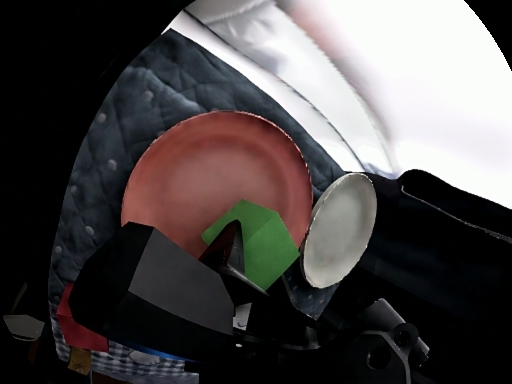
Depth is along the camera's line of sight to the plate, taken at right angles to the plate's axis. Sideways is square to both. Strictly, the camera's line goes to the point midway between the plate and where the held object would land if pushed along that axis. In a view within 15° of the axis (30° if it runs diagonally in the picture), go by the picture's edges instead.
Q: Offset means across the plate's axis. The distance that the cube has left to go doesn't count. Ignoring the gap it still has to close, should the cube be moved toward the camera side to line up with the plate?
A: Yes
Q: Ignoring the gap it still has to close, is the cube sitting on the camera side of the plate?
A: No
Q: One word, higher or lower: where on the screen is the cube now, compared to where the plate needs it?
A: lower
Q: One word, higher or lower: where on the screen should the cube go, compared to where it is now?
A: higher
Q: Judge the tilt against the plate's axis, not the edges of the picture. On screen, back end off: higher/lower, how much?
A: Higher, 3.9°
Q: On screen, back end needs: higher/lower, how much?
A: Lower, 3.9°
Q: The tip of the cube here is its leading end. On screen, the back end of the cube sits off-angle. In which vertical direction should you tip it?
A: Down
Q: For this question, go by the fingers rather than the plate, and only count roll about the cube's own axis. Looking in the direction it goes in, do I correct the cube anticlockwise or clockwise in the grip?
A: anticlockwise
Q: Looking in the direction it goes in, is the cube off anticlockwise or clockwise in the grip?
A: clockwise
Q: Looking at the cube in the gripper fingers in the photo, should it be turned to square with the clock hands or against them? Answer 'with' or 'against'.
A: against
